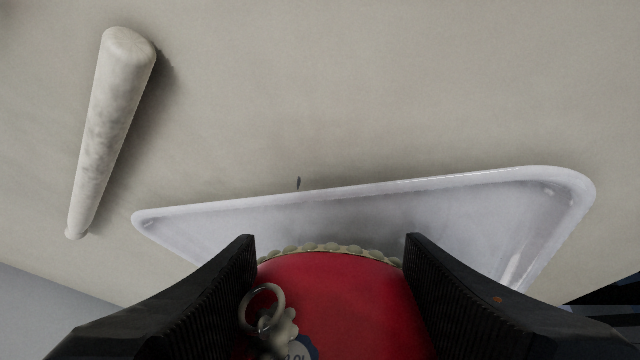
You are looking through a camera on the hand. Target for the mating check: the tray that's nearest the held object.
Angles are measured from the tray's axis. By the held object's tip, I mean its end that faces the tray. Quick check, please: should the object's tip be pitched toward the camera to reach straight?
Yes

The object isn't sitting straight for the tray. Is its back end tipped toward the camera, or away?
Toward

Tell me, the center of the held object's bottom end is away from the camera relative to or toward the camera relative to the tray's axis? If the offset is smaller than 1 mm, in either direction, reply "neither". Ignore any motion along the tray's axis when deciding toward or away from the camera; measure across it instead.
toward

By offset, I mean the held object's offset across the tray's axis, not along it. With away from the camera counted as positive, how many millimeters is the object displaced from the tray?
-15 mm
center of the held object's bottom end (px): x=336, y=287
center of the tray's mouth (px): x=337, y=270
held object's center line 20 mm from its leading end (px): x=334, y=317
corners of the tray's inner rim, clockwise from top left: x=123, y=220, x=600, y=173, x=504, y=310, x=258, y=300
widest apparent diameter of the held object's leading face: 154 px
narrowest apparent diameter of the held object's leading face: 74 px
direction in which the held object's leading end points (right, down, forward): [0.12, -0.66, 0.74]
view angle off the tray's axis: 70°
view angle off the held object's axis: 64°
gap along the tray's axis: 16 mm
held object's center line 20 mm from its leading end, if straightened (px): x=333, y=319
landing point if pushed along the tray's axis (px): x=338, y=263
